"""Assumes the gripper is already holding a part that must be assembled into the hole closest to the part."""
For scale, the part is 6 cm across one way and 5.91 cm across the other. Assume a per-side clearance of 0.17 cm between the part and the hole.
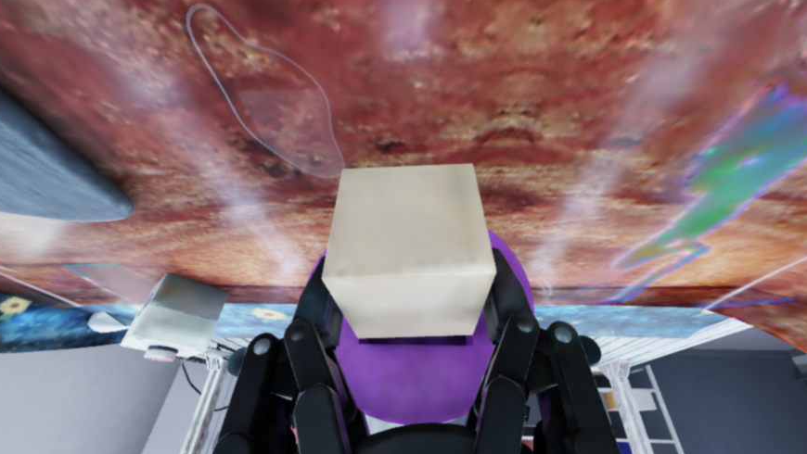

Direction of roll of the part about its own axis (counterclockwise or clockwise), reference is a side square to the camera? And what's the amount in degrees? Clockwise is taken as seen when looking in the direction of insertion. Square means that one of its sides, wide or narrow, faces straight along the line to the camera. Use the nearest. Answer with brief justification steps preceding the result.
Across its leading end, its midline runs from (362, 289) to (466, 285)
Square to the camera, that would run from (361, 291) to (465, 283)
So it's rolled about 3° clockwise
Answer: Clockwise, 3°
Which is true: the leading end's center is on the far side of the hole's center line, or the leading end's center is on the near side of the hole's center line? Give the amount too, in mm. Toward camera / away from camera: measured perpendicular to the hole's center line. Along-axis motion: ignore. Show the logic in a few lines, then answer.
Leading end at (413, 287), hole at (416, 292)
Gap along the axis ≈ 9.0 mm
Pushed straight in, it lands at (414, 293)
Its miss has a component of 0.9 px to the near side
Scale that way ≈ 1.51 px/mm
Offset = 0.9 / 1.51 = 0.6 mm
Answer: Near side, 0.6 mm
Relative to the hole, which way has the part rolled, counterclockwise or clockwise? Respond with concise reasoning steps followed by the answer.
Across its leading end, its midline runs from (362, 289) to (466, 285)
Matched to the hole, that would run from (362, 287) to (466, 287)
So it's rolled about 3° counterclockwise
Answer: Counterclockwise
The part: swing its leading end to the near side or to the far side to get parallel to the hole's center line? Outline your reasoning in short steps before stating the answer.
If it were straight, the part would be seen about 26° from end-on
It's seen about 30° from end-on
Its back end leans 30 - 26 = 4° to the far side, so its leading end points to the near side
Answer: Far side
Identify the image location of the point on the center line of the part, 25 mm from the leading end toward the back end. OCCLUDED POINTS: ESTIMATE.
(412, 262)
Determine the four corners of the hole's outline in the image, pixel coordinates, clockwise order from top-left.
(370, 249), (465, 250), (473, 345), (357, 344)
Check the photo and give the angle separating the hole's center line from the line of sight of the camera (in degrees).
25°
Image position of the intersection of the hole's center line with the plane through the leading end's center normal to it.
(416, 286)
